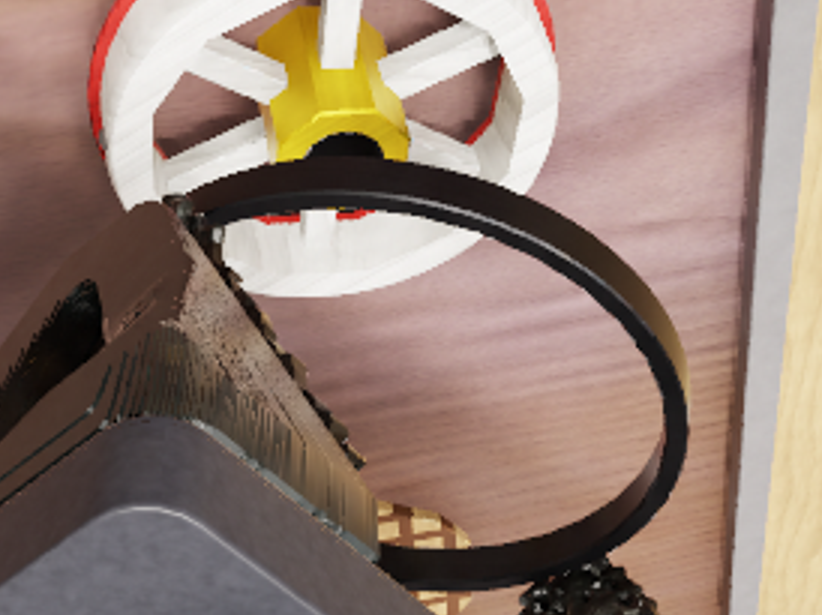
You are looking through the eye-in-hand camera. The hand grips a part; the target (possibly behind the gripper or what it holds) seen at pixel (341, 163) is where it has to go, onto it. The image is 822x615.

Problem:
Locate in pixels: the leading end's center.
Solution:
(389, 381)

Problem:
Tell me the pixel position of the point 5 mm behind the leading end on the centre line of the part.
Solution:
(383, 412)

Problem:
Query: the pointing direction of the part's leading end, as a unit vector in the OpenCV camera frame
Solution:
[0.17, -0.73, 0.66]

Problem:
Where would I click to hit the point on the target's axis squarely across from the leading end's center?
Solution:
(400, 407)

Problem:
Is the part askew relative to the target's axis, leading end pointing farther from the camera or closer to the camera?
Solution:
Farther

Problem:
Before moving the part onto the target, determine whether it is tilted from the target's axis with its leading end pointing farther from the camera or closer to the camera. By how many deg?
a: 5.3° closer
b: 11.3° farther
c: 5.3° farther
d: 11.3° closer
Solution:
c

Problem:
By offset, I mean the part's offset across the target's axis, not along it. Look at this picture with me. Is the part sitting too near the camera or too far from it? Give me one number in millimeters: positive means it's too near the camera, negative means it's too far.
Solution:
+5.5 mm

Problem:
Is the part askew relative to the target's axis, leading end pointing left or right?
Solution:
Right

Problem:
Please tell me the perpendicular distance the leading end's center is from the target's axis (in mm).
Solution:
5.6 mm
